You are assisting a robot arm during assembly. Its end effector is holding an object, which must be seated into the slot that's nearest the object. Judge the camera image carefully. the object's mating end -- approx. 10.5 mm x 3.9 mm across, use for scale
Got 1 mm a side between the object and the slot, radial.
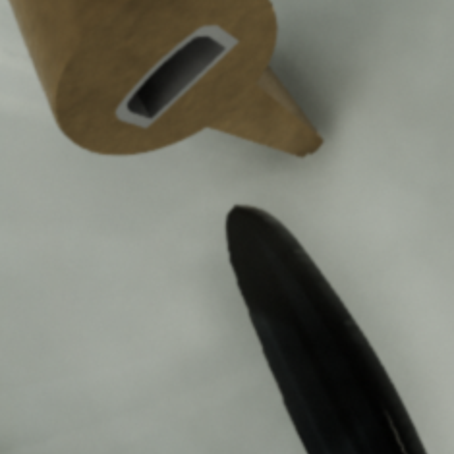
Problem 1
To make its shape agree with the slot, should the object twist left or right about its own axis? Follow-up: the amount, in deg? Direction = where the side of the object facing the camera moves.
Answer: Right, 10°
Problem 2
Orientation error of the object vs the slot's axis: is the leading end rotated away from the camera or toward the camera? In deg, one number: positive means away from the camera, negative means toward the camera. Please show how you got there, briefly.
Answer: If it were straight, the object would be seen about 70° from end-on
It's seen about 68° from end-on
Its back end leans 70 - 68 = 2° toward the camera, so its leading end points away from the camera
Answer: 2
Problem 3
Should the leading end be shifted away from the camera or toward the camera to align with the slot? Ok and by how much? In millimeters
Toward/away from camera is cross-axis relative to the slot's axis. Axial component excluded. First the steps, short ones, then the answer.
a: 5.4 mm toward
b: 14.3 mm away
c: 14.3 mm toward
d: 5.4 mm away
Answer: Leading end at x=235, y=208, slot at x=173, y=77
Gap along the axis ≈ 11.8 mm
Pushed straight in, it lands at x=194, y=138
Its miss has a component of 62.5 px away from the camera
Scale that way ≈ 4.38 px/mm
Offset = 62.5 / 4.38 = 14.3 mm
Answer: c
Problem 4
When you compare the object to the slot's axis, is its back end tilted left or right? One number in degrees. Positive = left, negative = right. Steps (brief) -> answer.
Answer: Leading end at x=235, y=208
30 mm back along its center line: x=352, y=425
If it were straight, that would be at x=356, y=421
The difference has a component of 5.6 px left
At about 8.78 px/mm, that's 5.6 / 8.78 = 0.6 mm
Its back end leans asin(0.6 / 30) = 1° that way, so its leading end points right
Answer: 1
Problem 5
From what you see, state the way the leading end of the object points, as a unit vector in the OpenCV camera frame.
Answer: [-0.42, -0.82, 0.38]
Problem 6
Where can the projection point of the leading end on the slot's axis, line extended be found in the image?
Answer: x=223, y=158
